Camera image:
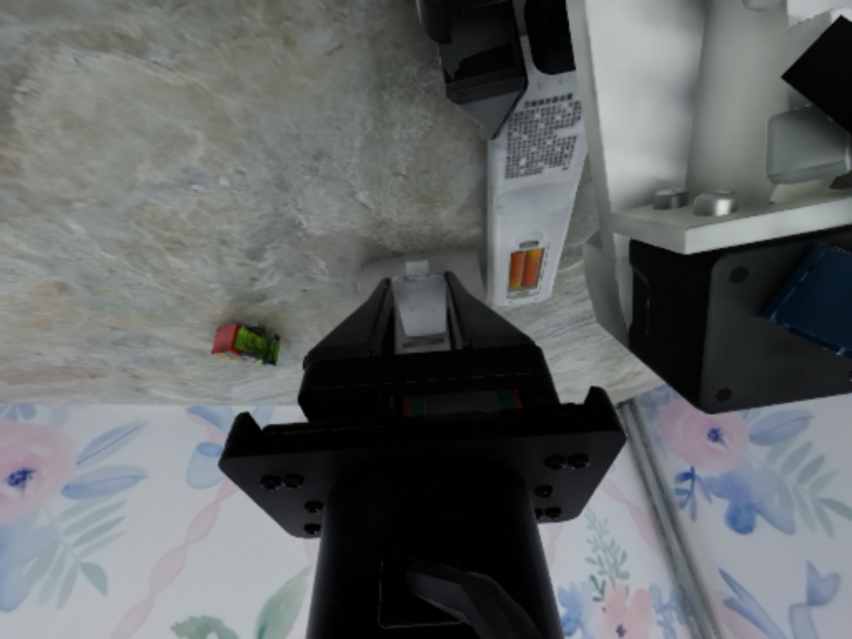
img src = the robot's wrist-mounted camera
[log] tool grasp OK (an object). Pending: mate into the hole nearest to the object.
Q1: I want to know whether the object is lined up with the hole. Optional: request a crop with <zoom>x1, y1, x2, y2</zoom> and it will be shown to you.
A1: <zoom>330, 220, 500, 390</zoom>
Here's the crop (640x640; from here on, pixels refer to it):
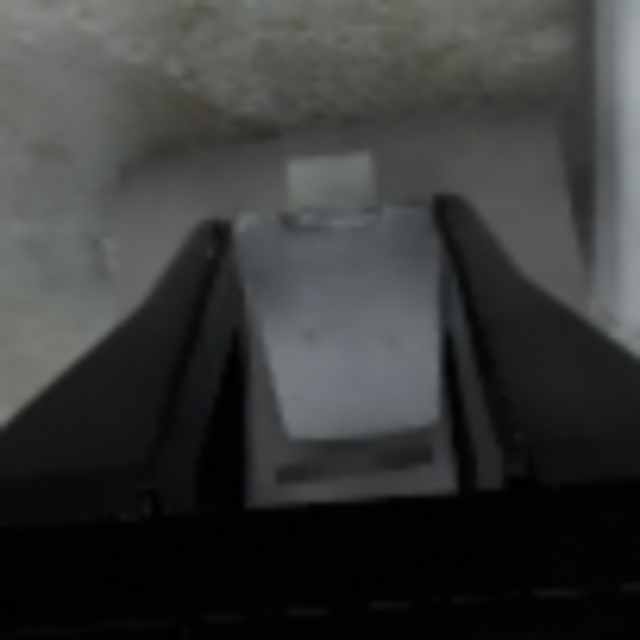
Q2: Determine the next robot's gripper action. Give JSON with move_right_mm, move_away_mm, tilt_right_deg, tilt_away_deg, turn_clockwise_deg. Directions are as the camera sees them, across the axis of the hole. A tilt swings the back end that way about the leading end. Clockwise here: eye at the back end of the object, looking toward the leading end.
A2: {"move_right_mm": -3.4, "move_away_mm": -4.0, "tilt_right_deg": -5, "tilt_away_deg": 1, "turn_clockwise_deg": 0}
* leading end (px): (363, 430)
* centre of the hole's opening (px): (353, 465)
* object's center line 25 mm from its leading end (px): (352, 354)
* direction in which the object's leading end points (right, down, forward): [0.06, 0.48, 0.87]
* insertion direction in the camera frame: [0.16, 0.47, 0.87]
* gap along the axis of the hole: 0.2 cm
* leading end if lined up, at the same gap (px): (351, 458)
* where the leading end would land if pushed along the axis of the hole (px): (365, 437)
